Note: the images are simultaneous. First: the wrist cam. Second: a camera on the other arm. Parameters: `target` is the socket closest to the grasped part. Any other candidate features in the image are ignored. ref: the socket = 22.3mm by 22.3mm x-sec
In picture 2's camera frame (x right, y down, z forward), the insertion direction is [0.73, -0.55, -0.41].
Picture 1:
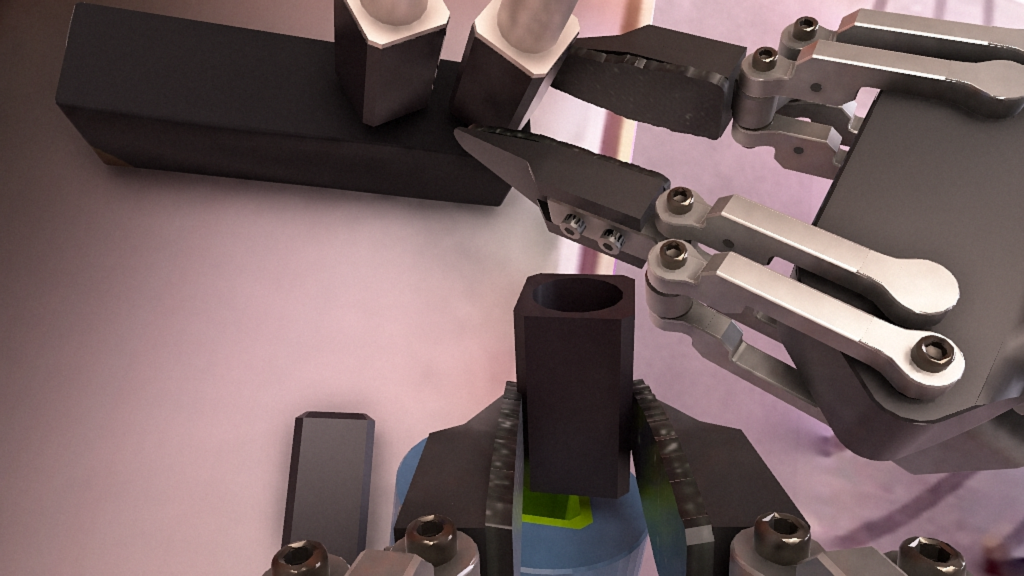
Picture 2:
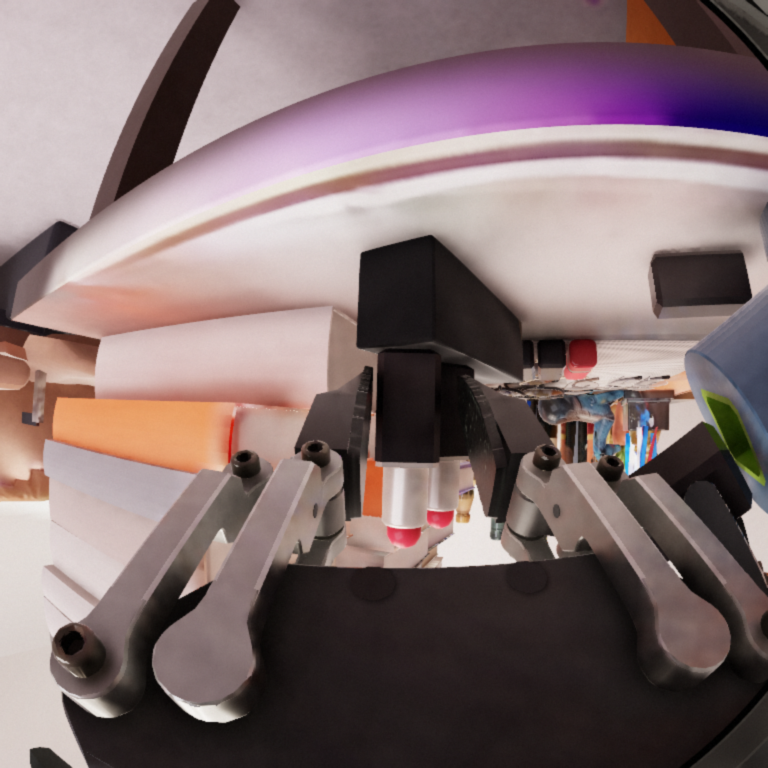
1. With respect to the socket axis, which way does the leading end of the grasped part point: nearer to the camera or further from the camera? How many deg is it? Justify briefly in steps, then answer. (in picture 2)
If it were straight, the grasped part would be seen about 77° from end-on
It's seen about 89° from end-on
Its rear end leans 89 - 77 = 12° further from the camera, so its leading end points nearer to the camera
So: 12° nearer
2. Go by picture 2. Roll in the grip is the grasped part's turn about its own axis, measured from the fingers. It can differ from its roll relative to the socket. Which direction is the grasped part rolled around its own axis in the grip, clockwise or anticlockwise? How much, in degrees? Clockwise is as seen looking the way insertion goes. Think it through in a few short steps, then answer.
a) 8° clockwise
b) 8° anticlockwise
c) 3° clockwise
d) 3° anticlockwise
Across its leading end, its midline runs from (717, 431) to (747, 485)
Square in the fingers, that would run from (715, 429) to (748, 487)
So it's rolled about 8° clockwise
So: a
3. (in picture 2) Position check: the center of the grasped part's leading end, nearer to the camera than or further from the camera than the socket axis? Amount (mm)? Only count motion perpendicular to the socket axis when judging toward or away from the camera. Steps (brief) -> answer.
Picture 2: leading end at (733, 459), socket at (733, 434)
Picture 1: leading end at (577, 469), socket at (524, 482)
Let g be the gap along the axis, d the offset away from picture 2's camera, and s the offset downward in picture 2
s ≈ 5.4 mm
In picture 2 it looks 3.0 mm out along the axis: 0.97 g + 0.25 d - 0.01 s = 3.0
In picture 1 it looks 10.3 mm across the axis (right is positive): -0.86 d + 0.51 s = 10.3
Solving: g = 5.4 mm, d = -8.8 mm
So: 8.8 mm nearer
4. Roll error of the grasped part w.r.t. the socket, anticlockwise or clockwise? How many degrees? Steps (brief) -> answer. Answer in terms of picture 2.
Across its leading end, its midline runs from (717, 431) to (747, 485)
Matched to the socket, that would run from (715, 429) to (748, 487)
So it's rolled about 8° clockwise
So: 8° clockwise
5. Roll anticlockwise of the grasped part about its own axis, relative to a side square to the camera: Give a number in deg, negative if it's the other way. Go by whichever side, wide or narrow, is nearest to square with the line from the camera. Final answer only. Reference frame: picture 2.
-36
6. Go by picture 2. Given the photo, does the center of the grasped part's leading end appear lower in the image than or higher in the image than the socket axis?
lower
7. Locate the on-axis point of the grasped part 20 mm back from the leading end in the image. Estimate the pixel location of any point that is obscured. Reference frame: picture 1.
(577, 383)
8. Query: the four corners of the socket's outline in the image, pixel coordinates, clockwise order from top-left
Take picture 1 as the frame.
(476, 447), (573, 461), (581, 522), (466, 506)
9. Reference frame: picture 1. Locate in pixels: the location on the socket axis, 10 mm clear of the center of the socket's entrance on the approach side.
(531, 439)
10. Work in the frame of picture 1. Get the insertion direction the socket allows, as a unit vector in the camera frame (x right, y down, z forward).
[-0.14, 0.95, 0.27]
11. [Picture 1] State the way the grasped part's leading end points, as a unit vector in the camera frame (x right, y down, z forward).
[0.04, 0.93, 0.37]
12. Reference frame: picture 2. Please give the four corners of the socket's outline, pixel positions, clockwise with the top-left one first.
(703, 395), (732, 406), (762, 480), (732, 457)
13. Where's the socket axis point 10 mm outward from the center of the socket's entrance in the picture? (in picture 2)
(705, 455)
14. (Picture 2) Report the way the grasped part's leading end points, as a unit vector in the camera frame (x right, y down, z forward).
[0.58, -0.61, -0.54]
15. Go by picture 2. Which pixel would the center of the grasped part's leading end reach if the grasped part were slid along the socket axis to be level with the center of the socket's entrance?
(749, 447)
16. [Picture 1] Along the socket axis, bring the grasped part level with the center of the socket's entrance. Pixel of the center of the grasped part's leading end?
(573, 491)
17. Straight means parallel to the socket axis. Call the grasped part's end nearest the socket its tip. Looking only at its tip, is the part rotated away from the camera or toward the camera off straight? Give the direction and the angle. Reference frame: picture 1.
Away from the camera, 8°
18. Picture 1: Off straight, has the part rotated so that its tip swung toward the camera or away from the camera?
Away from the camera
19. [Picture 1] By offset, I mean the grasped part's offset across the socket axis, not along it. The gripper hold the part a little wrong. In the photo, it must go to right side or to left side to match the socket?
Left side
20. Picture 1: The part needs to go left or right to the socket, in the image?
Left
